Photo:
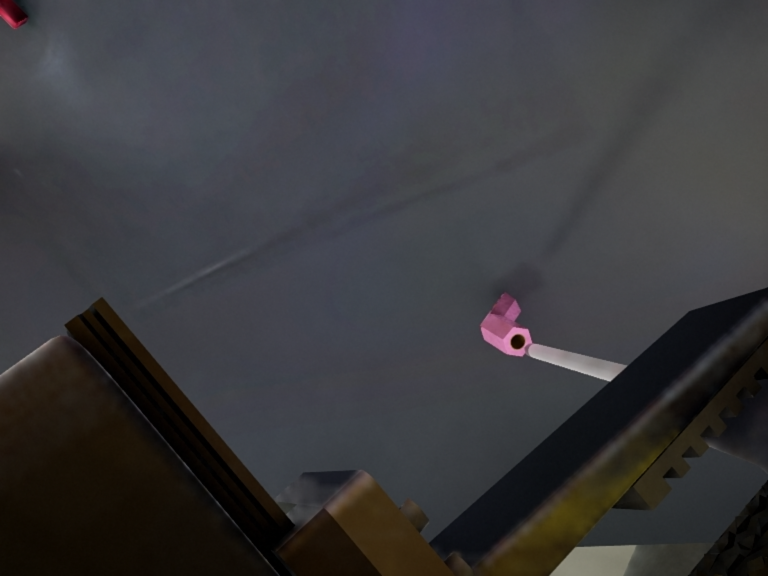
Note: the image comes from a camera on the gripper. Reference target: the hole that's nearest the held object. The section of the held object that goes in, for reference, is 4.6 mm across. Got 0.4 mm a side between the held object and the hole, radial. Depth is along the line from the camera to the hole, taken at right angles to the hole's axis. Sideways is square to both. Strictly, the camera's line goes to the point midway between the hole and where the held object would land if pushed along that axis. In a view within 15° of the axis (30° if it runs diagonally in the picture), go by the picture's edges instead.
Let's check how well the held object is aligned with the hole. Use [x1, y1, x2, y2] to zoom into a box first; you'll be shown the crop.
[480, 310, 580, 410]
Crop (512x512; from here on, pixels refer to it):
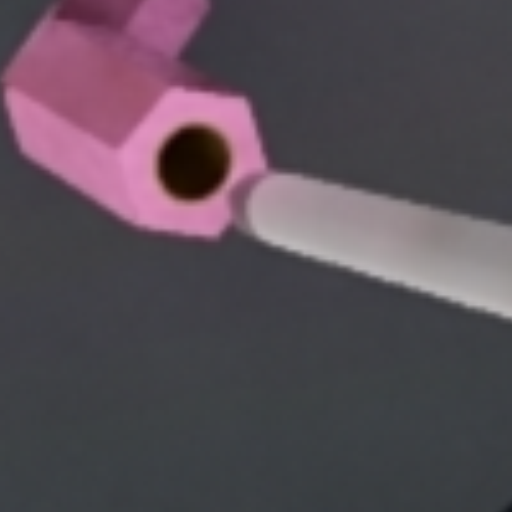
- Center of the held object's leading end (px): [236, 196]
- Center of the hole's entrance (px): [193, 162]
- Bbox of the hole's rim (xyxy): [157, 124, 230, 200]
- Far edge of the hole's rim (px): [224, 181]
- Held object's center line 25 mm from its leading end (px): [325, 221]
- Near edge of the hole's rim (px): [162, 144]
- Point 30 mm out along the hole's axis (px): [377, 271]
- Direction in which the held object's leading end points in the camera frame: [-0.06, 0.01, 1.00]
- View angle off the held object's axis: 13°
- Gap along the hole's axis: 11.5 mm
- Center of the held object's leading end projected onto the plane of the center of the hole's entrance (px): [170, 157]
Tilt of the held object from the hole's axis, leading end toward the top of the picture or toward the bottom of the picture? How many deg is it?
3° down
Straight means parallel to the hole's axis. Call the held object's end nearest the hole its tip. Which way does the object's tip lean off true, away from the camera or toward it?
Away
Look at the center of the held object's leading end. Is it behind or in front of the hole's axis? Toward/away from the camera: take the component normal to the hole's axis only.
In front
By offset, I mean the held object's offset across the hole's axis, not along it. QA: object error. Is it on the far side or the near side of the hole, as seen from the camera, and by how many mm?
Near side, 1.7 mm
